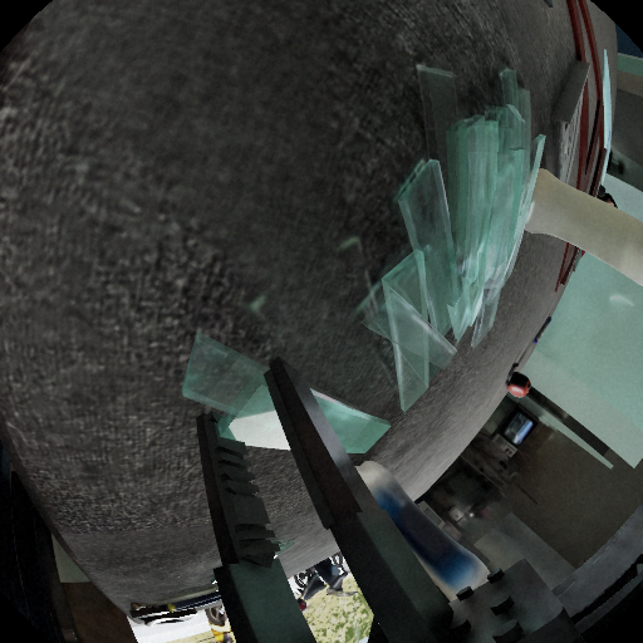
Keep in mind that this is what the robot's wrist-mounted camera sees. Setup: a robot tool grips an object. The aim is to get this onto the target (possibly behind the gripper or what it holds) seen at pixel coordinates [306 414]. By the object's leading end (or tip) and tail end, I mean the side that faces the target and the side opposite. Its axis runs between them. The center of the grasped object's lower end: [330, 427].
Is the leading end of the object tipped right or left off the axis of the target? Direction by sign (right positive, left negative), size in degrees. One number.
0
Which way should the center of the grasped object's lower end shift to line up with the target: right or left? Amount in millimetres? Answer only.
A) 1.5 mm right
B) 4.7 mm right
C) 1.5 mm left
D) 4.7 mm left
D
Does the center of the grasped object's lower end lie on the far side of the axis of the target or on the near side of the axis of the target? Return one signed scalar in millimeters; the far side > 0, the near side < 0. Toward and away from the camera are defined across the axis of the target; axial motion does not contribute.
-4.3
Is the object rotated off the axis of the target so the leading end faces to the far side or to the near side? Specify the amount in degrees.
near side, 4°
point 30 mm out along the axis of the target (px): [344, 459]
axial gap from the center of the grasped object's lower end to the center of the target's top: 15.7 mm
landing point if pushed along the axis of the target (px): [311, 404]
